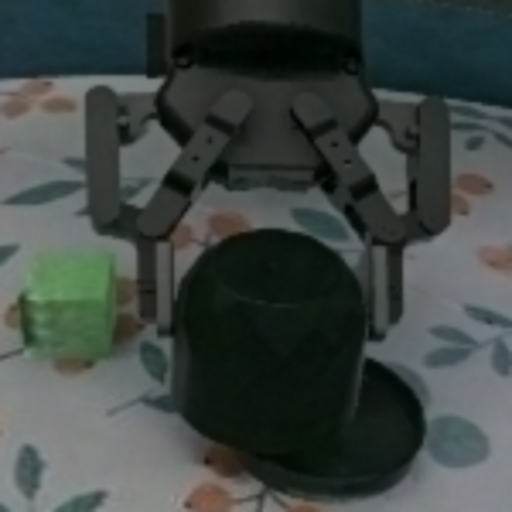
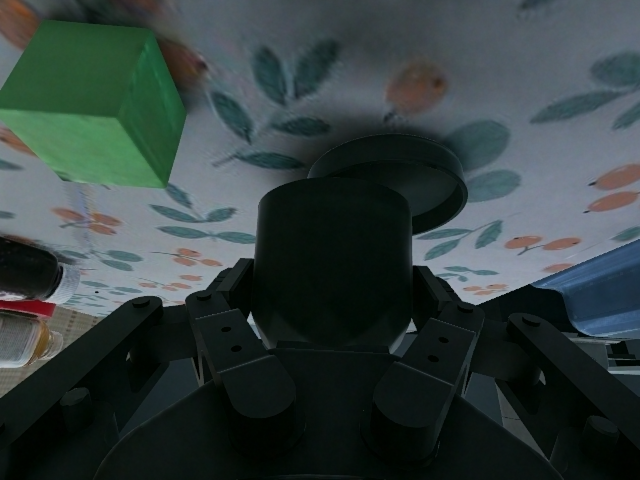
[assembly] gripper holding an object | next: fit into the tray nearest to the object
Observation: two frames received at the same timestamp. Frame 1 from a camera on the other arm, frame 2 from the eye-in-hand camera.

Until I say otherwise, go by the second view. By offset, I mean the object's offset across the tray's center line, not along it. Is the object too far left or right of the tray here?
left
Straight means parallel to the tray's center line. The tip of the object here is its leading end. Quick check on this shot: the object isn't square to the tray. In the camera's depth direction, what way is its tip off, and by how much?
Toward the camera, 2°
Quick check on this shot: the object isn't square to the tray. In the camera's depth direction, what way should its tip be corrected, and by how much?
Away from the camera, 2°
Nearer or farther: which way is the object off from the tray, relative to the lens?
Nearer
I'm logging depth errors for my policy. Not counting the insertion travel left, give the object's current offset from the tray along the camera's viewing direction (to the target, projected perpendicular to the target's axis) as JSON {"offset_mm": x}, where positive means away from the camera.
{"offset_mm": -7.4}
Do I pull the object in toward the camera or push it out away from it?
Push it out away from the camera, 7.4 mm.
